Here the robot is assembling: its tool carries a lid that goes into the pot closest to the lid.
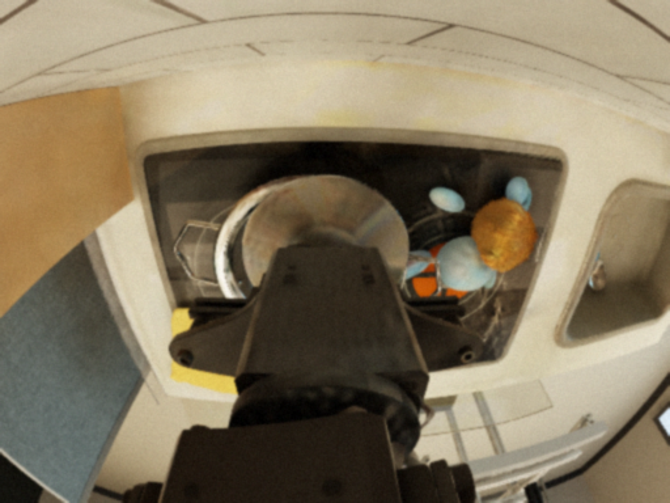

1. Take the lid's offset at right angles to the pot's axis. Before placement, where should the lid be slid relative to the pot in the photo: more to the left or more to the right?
It should be slid more to the left.
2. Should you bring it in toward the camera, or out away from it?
Out away from it
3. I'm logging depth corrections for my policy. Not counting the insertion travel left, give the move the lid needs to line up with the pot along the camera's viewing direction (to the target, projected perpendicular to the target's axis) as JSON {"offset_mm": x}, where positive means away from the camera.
{"offset_mm": 11.8}
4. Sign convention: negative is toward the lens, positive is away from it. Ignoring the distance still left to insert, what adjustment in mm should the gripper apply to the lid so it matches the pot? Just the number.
11.8
